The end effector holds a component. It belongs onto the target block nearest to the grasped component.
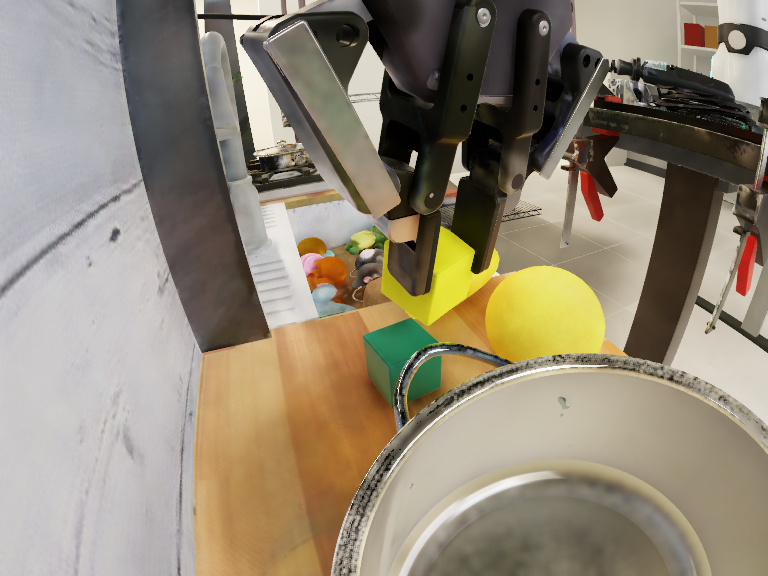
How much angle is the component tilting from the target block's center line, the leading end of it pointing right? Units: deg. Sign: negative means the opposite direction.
-7.5

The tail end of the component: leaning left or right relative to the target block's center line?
right

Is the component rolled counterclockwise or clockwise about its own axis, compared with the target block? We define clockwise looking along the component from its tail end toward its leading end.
counterclockwise

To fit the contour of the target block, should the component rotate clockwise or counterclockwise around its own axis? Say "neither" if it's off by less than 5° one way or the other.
clockwise

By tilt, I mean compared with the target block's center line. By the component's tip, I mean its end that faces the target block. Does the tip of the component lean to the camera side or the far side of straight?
It leans to the far side, by 11.7°.

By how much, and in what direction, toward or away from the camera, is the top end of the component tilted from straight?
11.7° toward the camera

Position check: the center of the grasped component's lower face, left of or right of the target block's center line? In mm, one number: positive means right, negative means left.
11.5

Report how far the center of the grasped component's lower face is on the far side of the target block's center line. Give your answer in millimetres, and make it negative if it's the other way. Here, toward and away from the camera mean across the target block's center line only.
5.0

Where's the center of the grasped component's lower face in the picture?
[424, 295]

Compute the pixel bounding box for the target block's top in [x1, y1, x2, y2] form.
[361, 315, 443, 367]

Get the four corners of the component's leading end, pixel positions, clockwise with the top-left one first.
[380, 292], [421, 267], [467, 297], [427, 328]

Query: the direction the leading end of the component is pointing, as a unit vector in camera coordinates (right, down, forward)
[-0.06, 0.75, 0.66]

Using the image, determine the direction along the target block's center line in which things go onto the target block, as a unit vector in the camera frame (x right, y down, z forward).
[0.07, 0.87, 0.50]

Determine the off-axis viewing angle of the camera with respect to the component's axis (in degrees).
48.0

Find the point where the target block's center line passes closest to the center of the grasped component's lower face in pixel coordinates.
[399, 301]

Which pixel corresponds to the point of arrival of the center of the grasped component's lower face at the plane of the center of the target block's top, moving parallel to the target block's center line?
[424, 332]

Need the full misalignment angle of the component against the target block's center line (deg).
13.8
